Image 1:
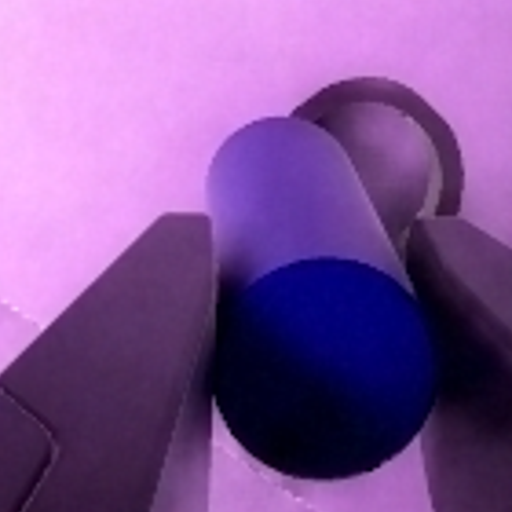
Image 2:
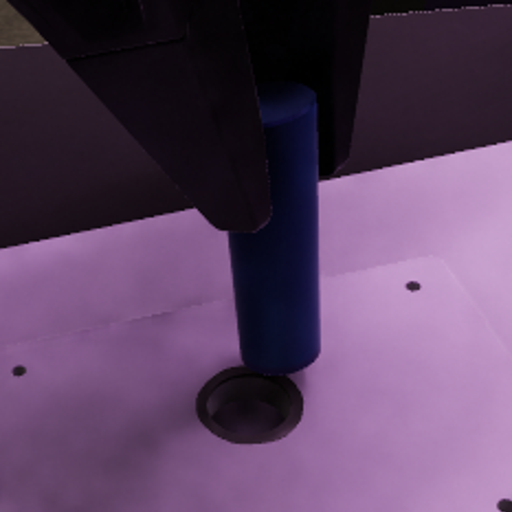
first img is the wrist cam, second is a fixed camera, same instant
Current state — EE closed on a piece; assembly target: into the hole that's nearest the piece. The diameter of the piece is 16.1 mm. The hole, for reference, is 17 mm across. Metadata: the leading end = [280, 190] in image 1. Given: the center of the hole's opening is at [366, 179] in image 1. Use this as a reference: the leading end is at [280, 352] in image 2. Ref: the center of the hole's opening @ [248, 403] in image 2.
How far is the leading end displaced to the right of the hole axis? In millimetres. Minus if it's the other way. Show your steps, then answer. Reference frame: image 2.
Leading end at [280, 352], hole at [248, 403]
Gap along the axis ≈ 6.6 mm
Pushed straight in, it lands at [278, 375]
Its miss has a component of 27.2 px right
Scale that way ≈ 4.88 px/mm
Offset = 27.2 / 4.88 = 5.6 mm
Answer: +5.6
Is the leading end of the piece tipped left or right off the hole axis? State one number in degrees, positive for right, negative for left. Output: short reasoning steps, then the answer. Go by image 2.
Leading end at [280, 352]
30 mm back along its center line: [271, 215]
If it were straight, that would be at [292, 224]
The difference has a component of 21.2 px left
At about 5.82 px/mm, that's 21.2 / 5.82 = 3.6 mm
Its tail end leans asin(3.6 / 30) = 7° that way, so its leading end points right
Answer: +7
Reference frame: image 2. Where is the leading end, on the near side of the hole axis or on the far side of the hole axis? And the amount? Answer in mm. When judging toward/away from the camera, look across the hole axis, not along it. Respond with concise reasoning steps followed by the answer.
Leading end at [280, 352], hole at [248, 403]
Gap along the axis ≈ 6.6 mm
Pushed straight in, it lands at [278, 375]
Its miss has a component of 29.4 px to the far side
Scale that way ≈ 3.51 px/mm
Offset = 29.4 / 3.51 = 8.4 mm
Answer: far side, 8.4 mm
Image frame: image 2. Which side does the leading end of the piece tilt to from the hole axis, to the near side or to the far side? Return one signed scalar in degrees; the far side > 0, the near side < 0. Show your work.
If it were straight, the piece would be seen about 47° from end-on
It's seen about 52° from end-on
Its tail end leans 52 - 47 = 5° to the far side, so its leading end points to the near side
Answer: -5
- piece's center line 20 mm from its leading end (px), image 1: [294, 246]
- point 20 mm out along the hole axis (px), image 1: [394, 198]
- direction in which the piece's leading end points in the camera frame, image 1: [-0.02, -0.06, 1.00]
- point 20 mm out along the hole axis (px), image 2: [252, 329]
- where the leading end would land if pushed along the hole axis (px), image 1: [275, 184]
